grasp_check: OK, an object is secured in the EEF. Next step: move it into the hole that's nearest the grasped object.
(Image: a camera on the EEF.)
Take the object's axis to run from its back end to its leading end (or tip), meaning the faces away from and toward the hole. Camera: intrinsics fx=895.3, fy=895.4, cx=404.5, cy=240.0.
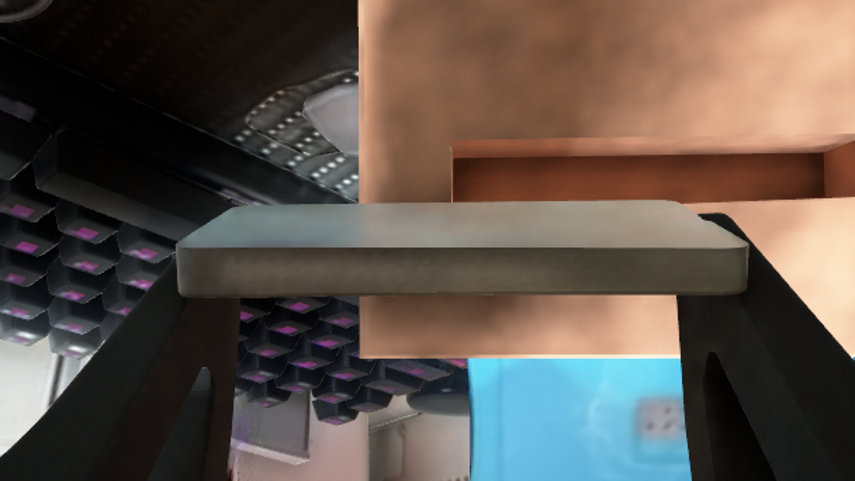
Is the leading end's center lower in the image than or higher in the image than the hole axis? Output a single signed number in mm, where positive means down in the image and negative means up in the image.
8.6
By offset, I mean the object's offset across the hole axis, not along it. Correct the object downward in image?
No
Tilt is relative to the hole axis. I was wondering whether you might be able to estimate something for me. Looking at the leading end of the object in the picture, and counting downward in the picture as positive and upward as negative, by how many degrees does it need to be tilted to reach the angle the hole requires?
+14°
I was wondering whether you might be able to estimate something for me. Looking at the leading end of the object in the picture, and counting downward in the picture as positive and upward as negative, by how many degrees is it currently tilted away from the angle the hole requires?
-14°
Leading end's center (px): (453, 222)
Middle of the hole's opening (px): (659, 172)
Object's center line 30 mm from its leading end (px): (447, 276)
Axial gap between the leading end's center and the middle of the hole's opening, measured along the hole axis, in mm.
Unclear from nearly end-on: roughly 9 to 24 mm. A look from the side would settle it.
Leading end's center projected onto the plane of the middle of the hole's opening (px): (455, 232)
